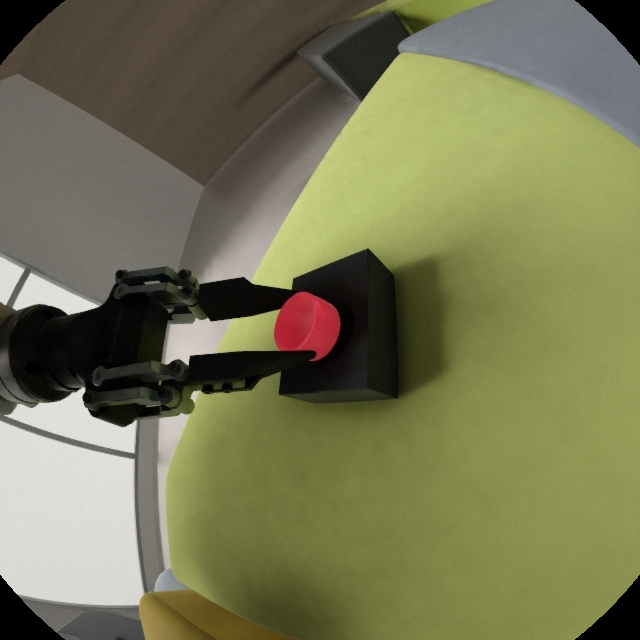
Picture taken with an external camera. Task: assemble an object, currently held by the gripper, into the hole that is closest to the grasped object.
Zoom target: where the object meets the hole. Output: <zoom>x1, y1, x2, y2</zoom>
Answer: <zoom>260, 260, 390, 390</zoom>
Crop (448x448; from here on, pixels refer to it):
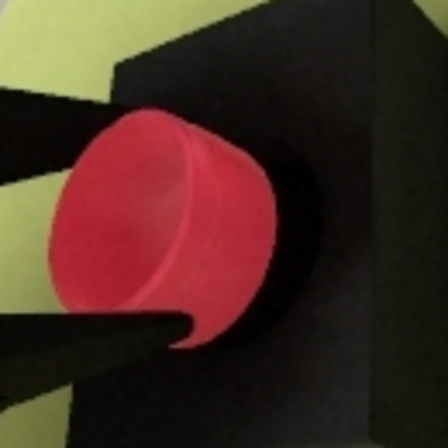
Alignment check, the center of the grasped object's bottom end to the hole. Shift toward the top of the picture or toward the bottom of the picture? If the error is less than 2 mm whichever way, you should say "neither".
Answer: up
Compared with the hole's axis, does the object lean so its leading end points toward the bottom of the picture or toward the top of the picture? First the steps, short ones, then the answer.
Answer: Leading end at (204, 249)
10 mm back along its center line: (156, 229)
If it were straight, that would be at (161, 226)
The difference has a component of 4.8 px toward the bottom of the picture
At about 6.88 px/mm, that's 4.8 / 6.88 = 0.7 mm
Its tail end leans asin(0.7 / 10) = 4° that way, so its leading end points toward the top of the picture
So: up
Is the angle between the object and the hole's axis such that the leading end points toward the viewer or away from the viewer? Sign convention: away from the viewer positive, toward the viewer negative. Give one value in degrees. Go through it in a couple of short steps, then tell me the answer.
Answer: If it were straight, the object would be seen about 46° from end-on
It's seen about 49° from end-on
Its tail end leans 49 - 46 = 3° away from the viewer, so its leading end points toward the viewer
So: -3
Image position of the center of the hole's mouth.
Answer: (226, 242)
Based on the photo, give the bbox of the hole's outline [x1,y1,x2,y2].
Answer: [140, 135, 323, 354]
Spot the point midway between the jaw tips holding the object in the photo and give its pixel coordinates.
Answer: (186, 218)
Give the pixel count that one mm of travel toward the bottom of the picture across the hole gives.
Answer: 6.6
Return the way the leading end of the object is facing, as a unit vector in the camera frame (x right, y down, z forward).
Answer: [0.70, 0.32, 0.64]
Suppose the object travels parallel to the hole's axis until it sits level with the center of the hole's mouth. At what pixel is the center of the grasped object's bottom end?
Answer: (210, 252)
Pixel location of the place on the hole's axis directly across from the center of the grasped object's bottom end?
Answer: (220, 238)
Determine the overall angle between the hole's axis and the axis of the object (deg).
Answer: 5°
